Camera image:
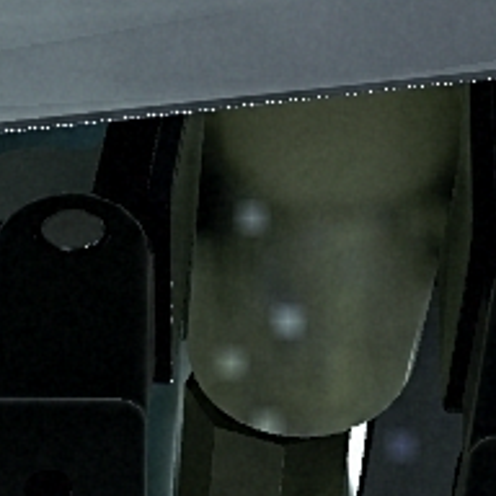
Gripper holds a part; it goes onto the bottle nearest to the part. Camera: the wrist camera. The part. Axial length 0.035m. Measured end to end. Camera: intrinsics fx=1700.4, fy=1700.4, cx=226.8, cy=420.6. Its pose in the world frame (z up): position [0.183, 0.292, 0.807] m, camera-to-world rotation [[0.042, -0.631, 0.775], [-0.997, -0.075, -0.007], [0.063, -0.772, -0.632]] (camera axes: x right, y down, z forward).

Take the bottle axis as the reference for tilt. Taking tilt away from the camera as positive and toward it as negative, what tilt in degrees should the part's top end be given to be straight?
+14°

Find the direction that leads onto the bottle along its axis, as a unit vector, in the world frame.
[0.00, 0.00, -1.00]

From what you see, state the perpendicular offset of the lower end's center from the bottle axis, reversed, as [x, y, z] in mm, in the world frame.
[0.4, 2.0, 0.0]

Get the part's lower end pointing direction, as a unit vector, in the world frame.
[0.24, -0.01, -0.97]

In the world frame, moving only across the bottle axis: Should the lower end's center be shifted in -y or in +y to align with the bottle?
+y

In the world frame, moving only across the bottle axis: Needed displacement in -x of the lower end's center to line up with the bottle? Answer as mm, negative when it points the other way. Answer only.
-0.4
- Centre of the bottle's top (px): [278, 385]
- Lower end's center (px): [300, 350]
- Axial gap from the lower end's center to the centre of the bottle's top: 5.4 mm
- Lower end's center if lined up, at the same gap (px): [282, 347]
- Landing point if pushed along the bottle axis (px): [296, 389]
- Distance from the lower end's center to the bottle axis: 2.0 mm
